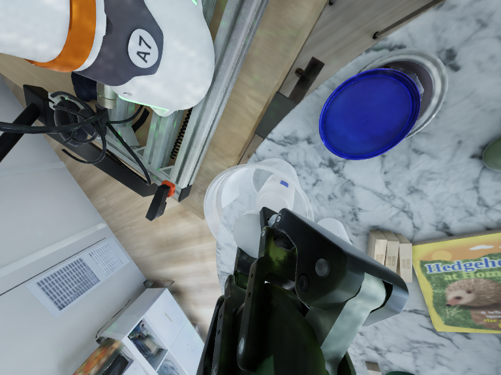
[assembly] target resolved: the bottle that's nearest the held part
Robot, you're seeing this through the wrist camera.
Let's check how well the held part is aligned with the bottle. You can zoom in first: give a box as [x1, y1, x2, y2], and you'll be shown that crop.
[210, 160, 310, 260]
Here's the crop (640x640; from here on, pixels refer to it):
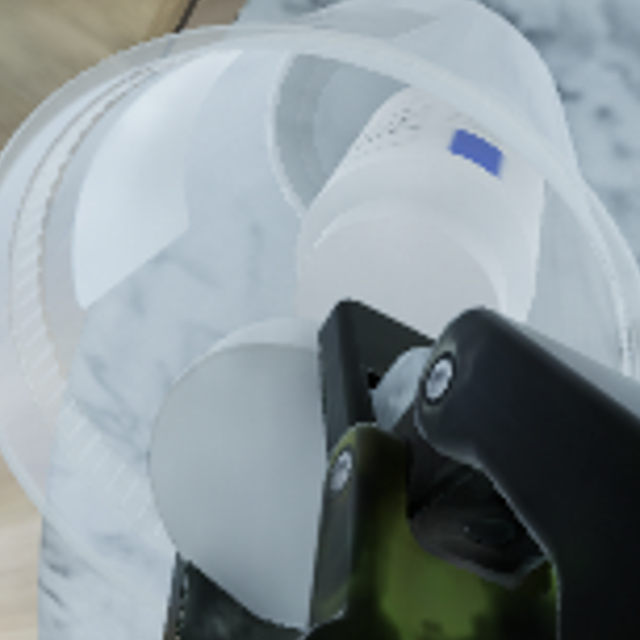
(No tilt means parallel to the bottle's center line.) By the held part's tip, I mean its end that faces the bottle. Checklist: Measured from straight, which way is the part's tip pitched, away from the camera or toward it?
The tip is pitched 8° away from the camera.
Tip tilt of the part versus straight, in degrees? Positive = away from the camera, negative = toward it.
+8°
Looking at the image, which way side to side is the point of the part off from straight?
Right
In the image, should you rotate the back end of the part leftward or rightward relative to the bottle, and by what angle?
Rightward, 6°
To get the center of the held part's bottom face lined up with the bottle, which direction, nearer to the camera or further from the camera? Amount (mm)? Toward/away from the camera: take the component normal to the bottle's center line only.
9.5 mm nearer
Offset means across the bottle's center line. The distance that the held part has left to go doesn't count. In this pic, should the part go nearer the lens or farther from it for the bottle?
Nearer
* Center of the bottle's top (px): (394, 316)
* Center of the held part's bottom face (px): (308, 453)
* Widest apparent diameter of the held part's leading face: 291 px
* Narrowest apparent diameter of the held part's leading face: 245 px
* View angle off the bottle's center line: 30°
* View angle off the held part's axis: 32°
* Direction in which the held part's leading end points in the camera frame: [0.36, -0.17, 0.92]
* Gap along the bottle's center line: 36.9 mm
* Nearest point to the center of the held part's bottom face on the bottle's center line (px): (355, 423)
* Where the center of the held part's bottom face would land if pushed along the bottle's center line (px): (354, 344)
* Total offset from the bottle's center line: 10.8 mm
